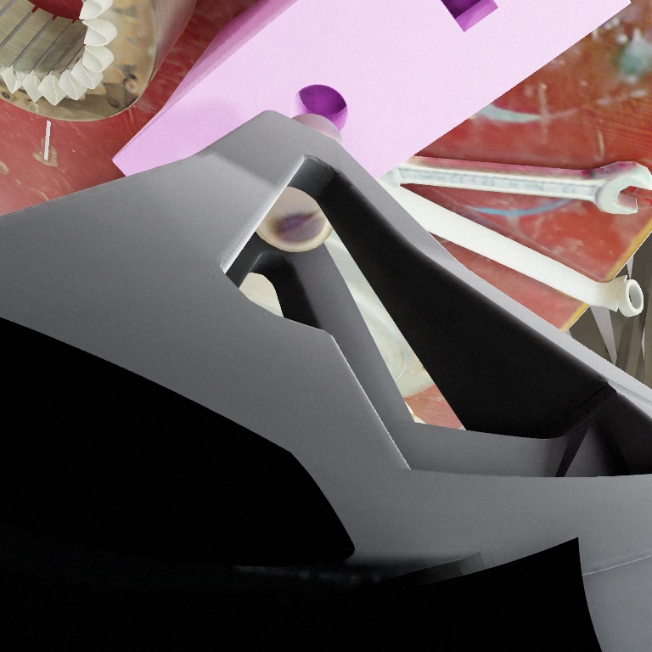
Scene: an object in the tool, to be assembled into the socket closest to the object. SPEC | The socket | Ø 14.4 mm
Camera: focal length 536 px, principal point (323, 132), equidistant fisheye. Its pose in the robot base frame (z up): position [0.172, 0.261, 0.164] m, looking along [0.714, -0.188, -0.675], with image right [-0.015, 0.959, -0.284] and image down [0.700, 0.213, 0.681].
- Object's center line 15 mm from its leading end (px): (300, 180)
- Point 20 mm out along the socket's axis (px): (308, 145)

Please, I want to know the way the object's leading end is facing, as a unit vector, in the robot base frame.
[0.37, -0.18, -0.91]
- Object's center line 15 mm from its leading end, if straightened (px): (299, 179)
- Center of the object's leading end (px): (309, 143)

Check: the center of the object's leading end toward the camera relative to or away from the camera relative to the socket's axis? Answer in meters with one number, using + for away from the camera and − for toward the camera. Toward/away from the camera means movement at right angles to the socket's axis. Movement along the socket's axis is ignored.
-0.0040

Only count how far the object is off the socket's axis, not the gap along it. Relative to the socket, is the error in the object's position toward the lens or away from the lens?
Toward the lens

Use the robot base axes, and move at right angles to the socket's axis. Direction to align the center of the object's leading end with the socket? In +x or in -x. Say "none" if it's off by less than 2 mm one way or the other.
+x

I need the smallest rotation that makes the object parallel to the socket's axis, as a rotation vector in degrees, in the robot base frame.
[1, 0, 0]

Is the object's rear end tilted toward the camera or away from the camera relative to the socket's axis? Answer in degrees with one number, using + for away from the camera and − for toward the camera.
0

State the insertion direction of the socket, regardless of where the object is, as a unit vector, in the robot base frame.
[0.38, -0.16, -0.91]
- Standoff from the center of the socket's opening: 0.0274 m

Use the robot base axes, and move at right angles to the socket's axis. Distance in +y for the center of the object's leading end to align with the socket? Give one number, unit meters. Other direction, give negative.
-0.0007
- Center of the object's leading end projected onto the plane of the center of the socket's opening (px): (323, 97)
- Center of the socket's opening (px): (318, 112)
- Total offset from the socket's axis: 0.0040 m
